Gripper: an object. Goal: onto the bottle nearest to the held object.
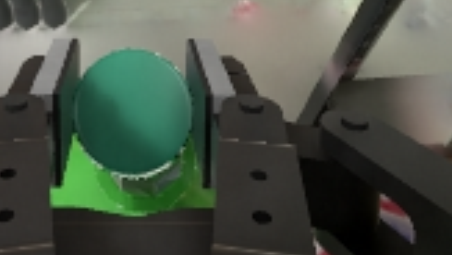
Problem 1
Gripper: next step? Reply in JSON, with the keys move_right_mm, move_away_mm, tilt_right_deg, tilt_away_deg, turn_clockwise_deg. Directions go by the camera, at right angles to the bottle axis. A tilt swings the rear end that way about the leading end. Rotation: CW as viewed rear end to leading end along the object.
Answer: {"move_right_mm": 3.3, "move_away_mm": 2.3, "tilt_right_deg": -1, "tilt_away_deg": 17, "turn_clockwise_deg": 0}
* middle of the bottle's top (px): (144, 139)
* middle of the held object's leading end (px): (132, 116)
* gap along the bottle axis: 0.022 m
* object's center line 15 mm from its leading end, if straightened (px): (131, 91)
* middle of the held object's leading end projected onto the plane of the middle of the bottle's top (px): (133, 147)
